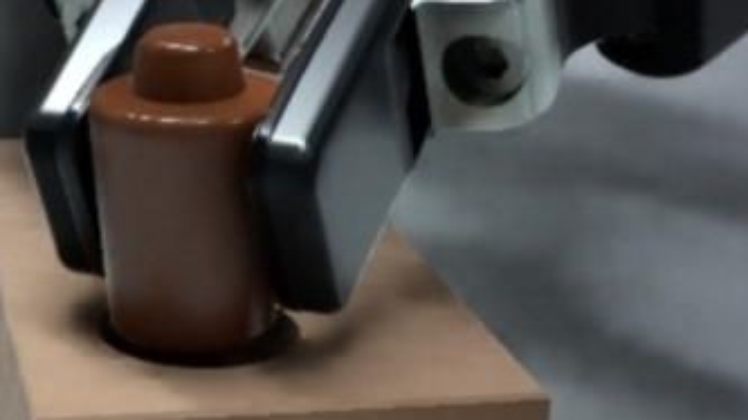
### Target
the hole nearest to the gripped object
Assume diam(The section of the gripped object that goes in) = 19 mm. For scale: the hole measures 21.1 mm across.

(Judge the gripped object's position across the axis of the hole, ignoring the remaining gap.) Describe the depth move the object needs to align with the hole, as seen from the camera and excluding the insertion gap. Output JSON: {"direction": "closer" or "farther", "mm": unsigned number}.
{"direction": "farther", "mm": 1.9}
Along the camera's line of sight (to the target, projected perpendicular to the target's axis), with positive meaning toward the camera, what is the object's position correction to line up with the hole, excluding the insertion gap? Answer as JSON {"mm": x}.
{"mm": -1.9}
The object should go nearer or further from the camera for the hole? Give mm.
Further, 1.9 mm.
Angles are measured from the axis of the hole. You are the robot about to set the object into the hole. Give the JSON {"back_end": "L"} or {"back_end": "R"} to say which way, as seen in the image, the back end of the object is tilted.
{"back_end": "L"}
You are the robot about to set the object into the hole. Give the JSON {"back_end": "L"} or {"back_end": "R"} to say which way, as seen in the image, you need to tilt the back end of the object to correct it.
{"back_end": "R"}
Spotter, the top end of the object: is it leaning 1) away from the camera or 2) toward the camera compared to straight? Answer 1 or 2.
2
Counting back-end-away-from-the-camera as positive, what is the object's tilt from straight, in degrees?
-2 degrees
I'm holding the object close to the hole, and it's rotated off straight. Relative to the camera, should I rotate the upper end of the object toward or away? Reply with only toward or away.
away
